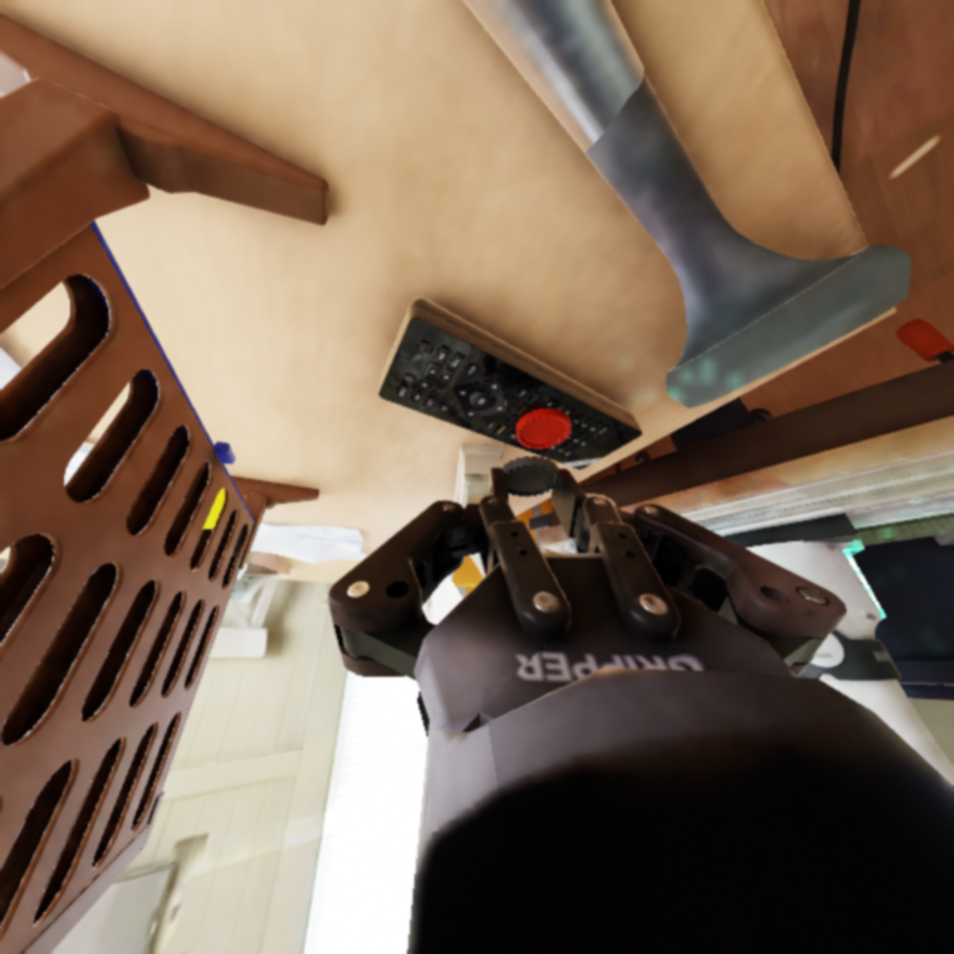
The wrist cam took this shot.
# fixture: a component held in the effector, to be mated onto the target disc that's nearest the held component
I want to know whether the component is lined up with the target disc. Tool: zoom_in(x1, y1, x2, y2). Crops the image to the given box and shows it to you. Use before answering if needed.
zoom_in(480, 400, 650, 570)
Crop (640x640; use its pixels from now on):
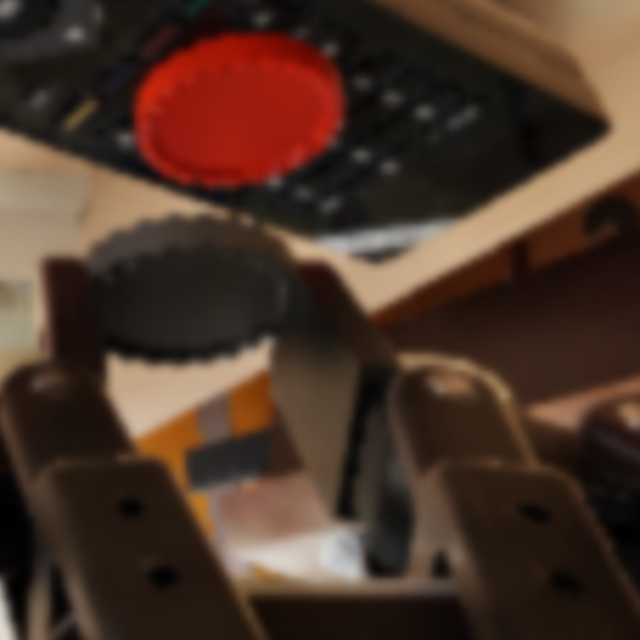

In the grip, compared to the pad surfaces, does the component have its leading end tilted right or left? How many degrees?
Unclear from this view: probably between 10 degrees left and 20 degrees right. A closer look or another angle would help.

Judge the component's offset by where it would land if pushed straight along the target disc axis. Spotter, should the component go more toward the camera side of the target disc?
No

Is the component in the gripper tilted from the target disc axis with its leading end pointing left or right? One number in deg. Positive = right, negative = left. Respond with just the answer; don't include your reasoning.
1
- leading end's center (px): (181, 277)
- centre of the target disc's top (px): (240, 129)
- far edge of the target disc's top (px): (245, 186)
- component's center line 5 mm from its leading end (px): (184, 305)
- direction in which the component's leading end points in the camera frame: [0.01, -0.84, 0.55]
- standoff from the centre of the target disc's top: 28.5 mm
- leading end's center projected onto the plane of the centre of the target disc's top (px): (163, 123)
